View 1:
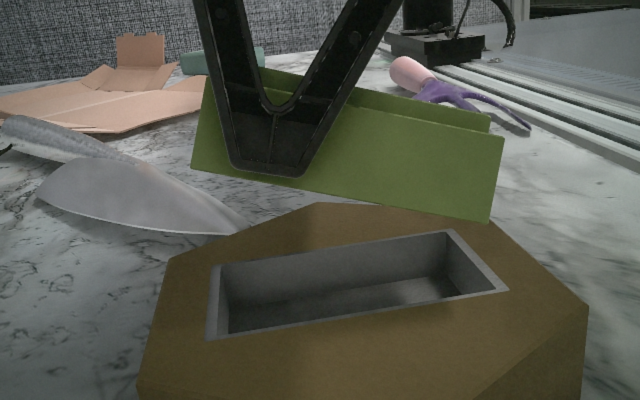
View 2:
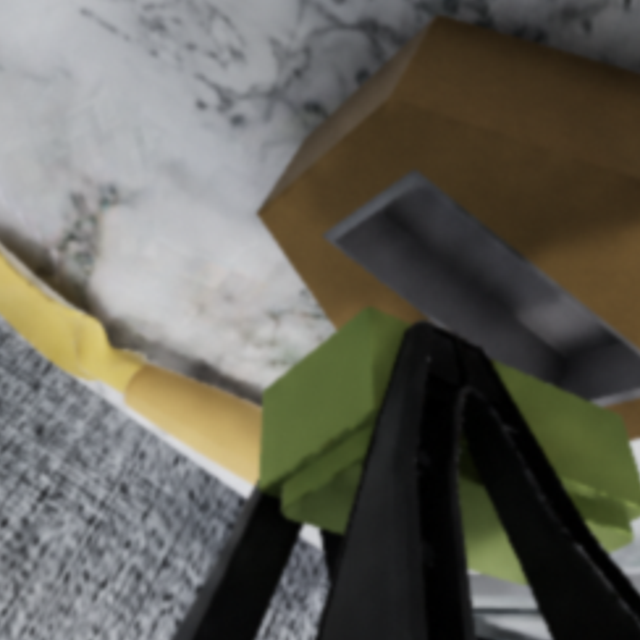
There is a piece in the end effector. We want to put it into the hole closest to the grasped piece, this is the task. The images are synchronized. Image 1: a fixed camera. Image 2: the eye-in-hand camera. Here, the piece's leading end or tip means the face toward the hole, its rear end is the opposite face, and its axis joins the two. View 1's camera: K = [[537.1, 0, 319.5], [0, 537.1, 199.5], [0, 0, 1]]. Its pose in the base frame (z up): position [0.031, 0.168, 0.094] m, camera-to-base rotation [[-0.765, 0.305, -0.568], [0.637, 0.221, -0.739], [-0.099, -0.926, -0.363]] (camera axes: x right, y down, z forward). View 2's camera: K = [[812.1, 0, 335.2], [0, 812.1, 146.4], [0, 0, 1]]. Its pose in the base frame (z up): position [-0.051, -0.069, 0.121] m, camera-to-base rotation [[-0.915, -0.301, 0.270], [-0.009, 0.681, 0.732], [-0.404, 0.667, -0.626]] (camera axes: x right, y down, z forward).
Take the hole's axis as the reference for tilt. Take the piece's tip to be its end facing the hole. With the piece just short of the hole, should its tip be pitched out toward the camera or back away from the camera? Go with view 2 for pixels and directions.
Out toward the camera

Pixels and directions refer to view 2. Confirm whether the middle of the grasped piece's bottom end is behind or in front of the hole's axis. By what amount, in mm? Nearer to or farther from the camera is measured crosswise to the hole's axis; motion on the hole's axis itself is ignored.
1.0 mm behind

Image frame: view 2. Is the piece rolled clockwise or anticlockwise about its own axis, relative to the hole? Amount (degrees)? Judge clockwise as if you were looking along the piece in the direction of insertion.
4° clockwise

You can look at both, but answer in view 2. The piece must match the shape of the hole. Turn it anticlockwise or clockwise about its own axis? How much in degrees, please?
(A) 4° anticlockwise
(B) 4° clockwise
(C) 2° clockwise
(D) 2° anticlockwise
A
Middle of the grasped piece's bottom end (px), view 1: (334, 194)
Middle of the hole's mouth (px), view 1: (346, 276)
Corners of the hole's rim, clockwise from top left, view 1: (220, 266), (445, 231), (497, 289), (216, 336)
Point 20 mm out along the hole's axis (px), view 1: (339, 203)
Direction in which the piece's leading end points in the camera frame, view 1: [-0.19, 0.98, 0.03]
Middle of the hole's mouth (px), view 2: (494, 307)
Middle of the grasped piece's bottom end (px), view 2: (447, 403)
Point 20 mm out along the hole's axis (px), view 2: (465, 390)
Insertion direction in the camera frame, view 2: [0.40, -0.67, 0.63]
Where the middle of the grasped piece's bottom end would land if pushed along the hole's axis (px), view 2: (483, 305)
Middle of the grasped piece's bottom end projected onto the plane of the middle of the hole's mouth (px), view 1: (342, 281)

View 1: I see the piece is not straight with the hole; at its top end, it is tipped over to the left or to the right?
It is tipped to the right.
